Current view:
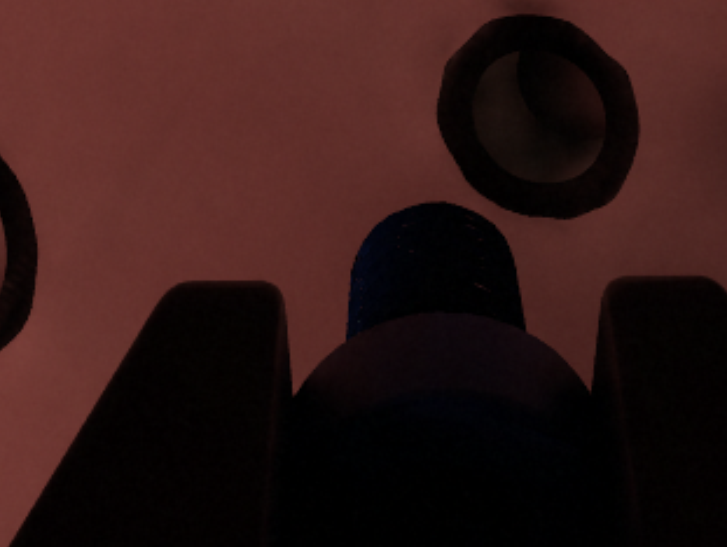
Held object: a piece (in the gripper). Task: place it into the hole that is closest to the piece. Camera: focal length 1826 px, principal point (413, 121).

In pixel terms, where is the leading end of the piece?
(433, 276)

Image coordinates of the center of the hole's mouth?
(536, 119)

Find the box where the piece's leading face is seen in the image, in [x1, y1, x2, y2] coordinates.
[351, 197, 516, 353]

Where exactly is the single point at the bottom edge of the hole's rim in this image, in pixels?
(535, 186)

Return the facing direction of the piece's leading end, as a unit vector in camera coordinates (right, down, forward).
[-0.01, -0.27, 0.96]

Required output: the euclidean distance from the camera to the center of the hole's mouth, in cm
11.3 cm

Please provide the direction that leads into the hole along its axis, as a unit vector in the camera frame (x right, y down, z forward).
[0.35, -0.28, 0.89]

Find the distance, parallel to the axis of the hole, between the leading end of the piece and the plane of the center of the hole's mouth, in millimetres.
25 mm

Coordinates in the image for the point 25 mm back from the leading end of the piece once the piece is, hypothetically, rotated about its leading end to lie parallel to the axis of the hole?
(201, 519)

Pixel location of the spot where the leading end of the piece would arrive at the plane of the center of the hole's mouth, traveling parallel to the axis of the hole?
(574, 128)

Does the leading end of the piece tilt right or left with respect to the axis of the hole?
left

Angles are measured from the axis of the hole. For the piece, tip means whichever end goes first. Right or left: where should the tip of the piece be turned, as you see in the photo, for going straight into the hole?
right

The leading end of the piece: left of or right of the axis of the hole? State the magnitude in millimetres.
right, 2 mm

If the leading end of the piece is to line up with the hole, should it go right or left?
left
